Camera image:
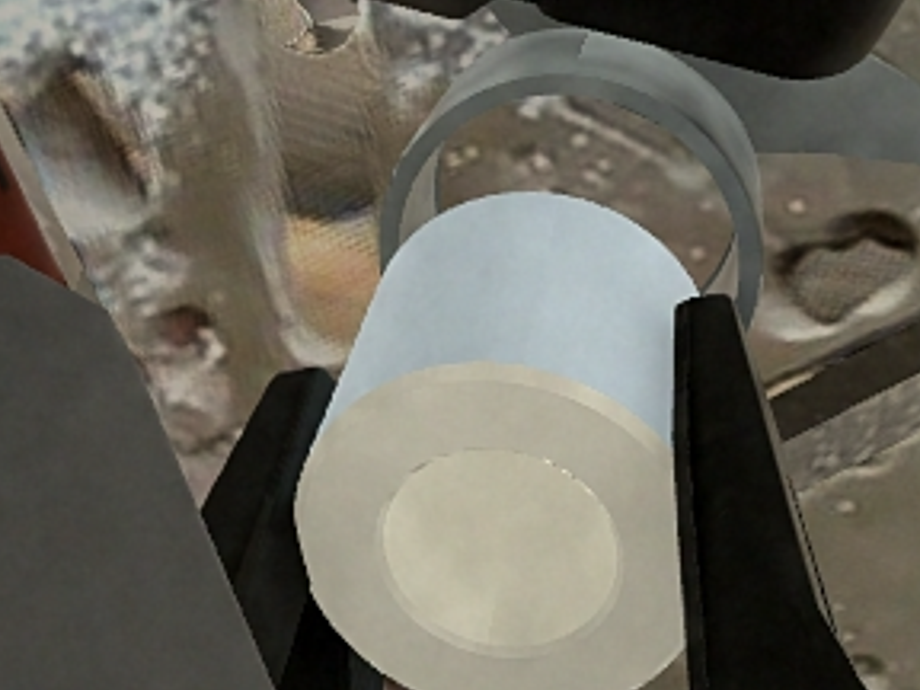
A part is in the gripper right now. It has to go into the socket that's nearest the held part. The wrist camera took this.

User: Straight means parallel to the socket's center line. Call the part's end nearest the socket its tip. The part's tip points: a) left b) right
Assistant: a
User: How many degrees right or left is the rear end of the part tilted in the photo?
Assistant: 3° right.
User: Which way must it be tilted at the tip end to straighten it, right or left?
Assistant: right
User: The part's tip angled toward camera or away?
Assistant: toward
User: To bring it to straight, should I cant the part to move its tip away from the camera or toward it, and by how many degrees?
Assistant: Tip away from the camera, 7°
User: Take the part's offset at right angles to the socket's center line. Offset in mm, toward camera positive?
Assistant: -8 mm
